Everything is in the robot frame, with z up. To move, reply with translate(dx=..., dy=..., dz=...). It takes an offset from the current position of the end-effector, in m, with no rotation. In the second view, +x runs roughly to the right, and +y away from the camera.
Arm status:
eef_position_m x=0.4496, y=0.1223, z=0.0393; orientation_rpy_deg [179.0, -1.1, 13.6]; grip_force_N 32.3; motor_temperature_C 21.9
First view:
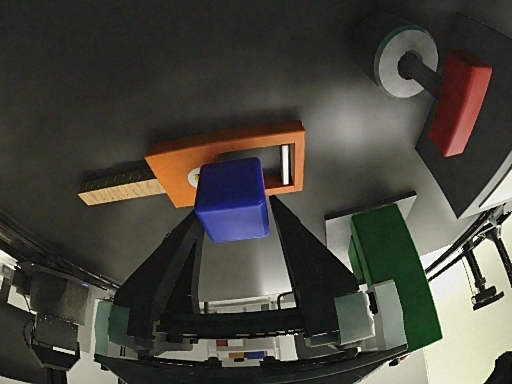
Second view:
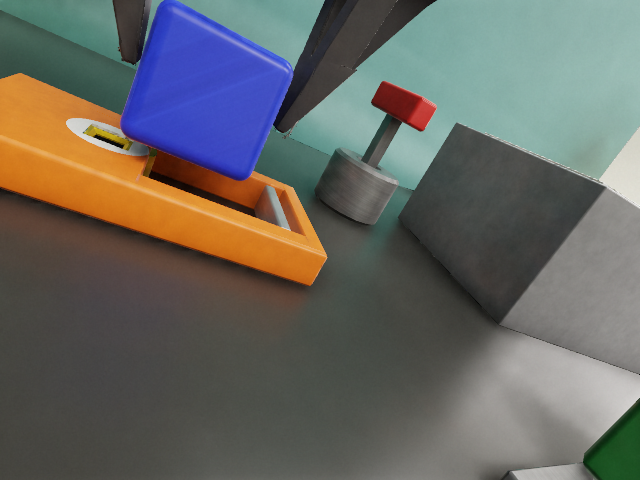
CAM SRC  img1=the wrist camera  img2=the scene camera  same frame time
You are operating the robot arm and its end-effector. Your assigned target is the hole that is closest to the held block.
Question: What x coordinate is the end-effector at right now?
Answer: 0.4496
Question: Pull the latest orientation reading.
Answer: [179.0, -1.1, 13.6]
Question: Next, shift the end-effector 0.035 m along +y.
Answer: translate(dx=0.0000, dy=0.0350, dz=0.0000)
